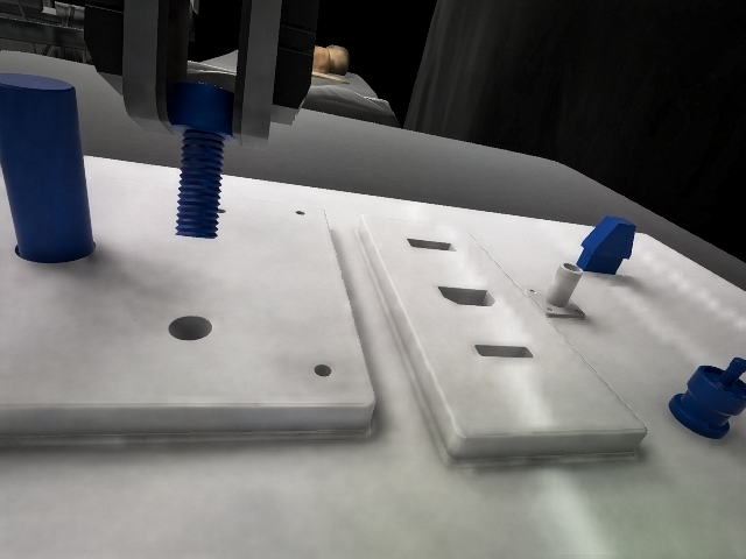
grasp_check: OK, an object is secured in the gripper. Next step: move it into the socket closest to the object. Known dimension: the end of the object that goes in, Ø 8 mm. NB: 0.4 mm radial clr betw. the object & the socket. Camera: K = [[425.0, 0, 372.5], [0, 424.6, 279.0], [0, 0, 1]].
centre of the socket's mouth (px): (190, 327)
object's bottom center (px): (196, 236)
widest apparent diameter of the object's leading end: 44 px
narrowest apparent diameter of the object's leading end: 1 px
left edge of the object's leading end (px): (174, 234)
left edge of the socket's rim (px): (168, 328)
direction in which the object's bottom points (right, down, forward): [-0.12, 0.99, 0.09]
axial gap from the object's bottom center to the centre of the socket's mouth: 23.0 mm
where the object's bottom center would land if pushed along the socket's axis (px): (195, 327)
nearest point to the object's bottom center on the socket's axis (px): (191, 236)

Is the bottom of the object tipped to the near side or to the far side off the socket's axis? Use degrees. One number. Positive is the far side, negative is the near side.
-24

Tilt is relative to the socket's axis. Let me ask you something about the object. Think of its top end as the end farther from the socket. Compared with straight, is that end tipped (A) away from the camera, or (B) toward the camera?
A

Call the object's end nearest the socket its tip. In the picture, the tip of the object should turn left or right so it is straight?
right

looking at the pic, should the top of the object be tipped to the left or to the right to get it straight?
left

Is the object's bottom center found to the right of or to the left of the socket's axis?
right
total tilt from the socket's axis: 24 deg
